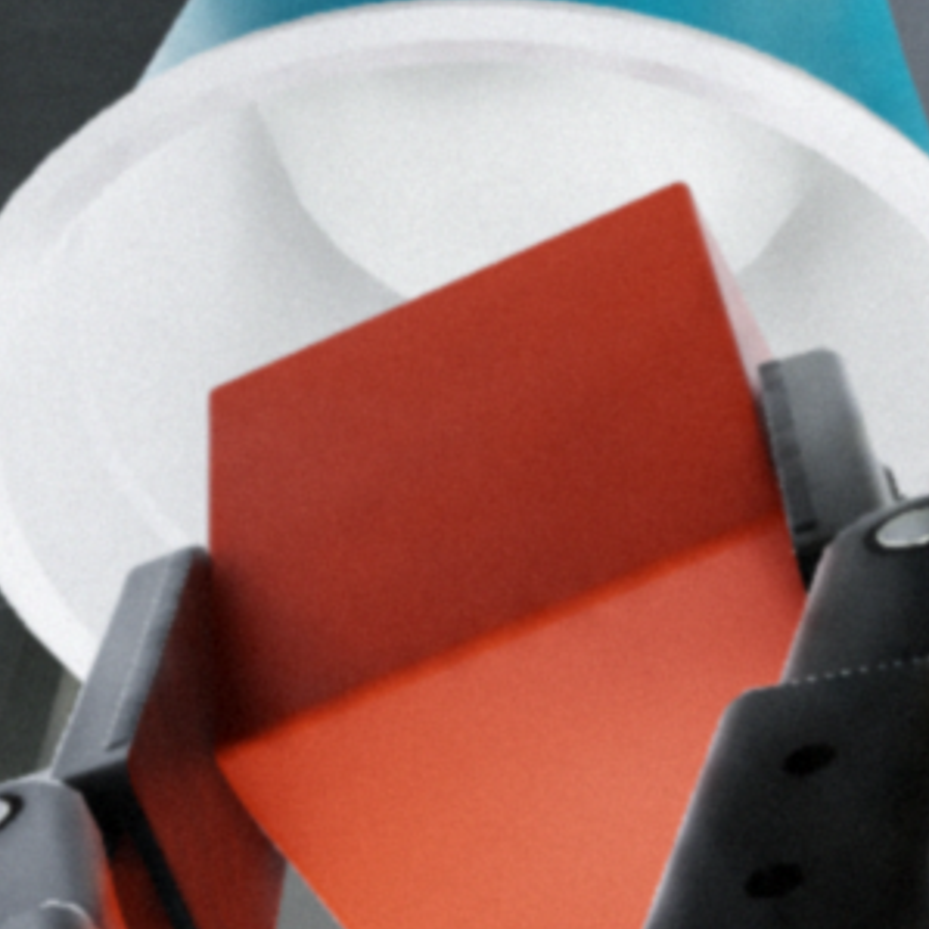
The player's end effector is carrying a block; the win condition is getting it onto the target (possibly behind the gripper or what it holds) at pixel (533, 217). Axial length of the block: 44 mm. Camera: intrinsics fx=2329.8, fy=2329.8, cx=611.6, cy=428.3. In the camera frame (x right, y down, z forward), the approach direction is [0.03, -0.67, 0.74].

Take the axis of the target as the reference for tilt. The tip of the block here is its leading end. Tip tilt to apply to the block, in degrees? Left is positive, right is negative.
-9°
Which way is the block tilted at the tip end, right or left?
Left
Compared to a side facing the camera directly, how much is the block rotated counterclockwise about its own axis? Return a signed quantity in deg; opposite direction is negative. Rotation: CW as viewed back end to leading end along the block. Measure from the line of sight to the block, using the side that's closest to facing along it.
16
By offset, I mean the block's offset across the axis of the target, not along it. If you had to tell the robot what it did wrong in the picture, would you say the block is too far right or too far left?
I'd say it's too far right.
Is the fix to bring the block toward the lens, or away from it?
Away from the lens, 5.6 mm.
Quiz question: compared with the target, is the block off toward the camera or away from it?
Toward it
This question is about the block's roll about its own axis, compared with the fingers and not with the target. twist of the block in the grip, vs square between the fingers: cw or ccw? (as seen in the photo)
ccw
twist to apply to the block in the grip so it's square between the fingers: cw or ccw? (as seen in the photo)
cw
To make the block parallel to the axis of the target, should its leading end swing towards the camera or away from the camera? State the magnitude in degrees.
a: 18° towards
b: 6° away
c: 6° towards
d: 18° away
c
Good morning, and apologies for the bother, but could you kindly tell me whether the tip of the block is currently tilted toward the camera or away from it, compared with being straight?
Away
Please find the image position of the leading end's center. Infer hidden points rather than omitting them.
(549, 465)
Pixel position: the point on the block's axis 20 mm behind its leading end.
(577, 617)
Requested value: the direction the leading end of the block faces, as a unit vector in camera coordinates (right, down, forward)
[-0.13, -0.60, 0.79]
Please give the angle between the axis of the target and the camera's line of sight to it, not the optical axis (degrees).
37
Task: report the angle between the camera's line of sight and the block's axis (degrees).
38
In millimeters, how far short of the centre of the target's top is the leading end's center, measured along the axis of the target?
42.9 mm
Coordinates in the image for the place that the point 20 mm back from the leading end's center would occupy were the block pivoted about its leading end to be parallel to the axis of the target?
(536, 634)
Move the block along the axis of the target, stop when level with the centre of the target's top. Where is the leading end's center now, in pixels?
(571, 176)
